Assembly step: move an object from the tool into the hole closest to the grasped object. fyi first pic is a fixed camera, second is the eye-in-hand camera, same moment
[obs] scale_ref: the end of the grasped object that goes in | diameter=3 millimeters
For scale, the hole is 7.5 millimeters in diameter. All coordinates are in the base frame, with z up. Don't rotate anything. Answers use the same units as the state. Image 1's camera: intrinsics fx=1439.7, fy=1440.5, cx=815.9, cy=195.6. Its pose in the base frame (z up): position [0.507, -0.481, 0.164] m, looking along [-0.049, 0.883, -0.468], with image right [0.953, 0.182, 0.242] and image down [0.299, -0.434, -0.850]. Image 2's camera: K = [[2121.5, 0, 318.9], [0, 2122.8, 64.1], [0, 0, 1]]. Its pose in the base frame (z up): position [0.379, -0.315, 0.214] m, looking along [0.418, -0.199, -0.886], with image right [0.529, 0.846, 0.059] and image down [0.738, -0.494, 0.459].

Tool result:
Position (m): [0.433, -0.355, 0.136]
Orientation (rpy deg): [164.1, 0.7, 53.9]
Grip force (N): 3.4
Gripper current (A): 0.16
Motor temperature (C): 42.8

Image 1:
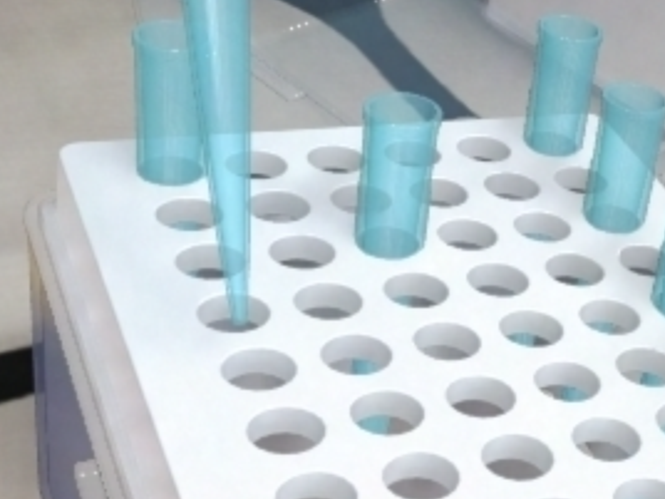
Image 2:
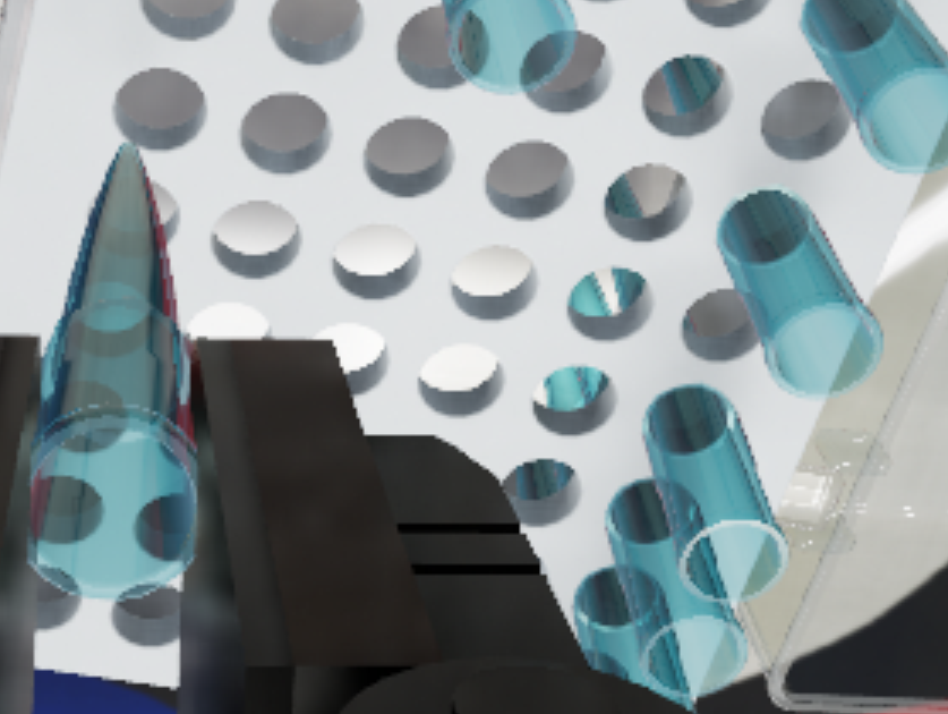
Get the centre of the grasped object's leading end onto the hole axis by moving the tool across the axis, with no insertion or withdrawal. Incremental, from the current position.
[0.001, 0.002, 0.000]
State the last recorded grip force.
3.4 N
